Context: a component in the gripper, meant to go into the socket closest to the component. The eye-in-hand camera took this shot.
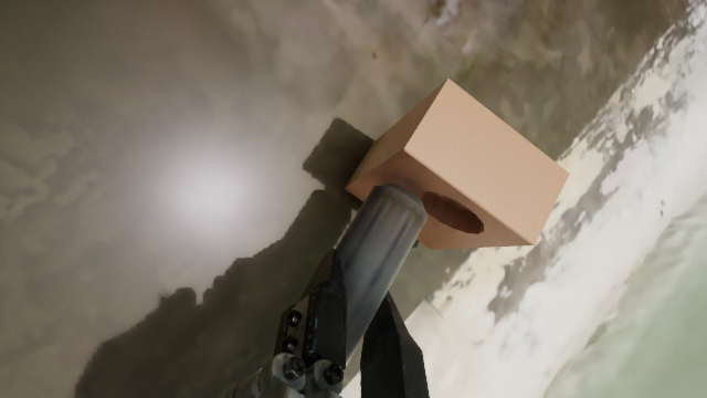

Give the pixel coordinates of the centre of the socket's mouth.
(449, 213)
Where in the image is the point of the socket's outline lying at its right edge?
(482, 232)
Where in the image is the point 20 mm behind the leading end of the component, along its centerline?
(381, 233)
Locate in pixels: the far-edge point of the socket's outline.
(441, 222)
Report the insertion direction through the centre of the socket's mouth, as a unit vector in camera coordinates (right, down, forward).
[0.52, -0.81, 0.26]
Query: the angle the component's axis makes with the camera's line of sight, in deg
71
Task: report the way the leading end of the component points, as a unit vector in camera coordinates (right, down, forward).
[0.52, -0.81, 0.26]
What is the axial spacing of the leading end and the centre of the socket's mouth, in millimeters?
2.6
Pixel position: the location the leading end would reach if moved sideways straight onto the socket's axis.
(446, 218)
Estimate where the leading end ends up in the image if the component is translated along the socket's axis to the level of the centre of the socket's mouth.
(407, 191)
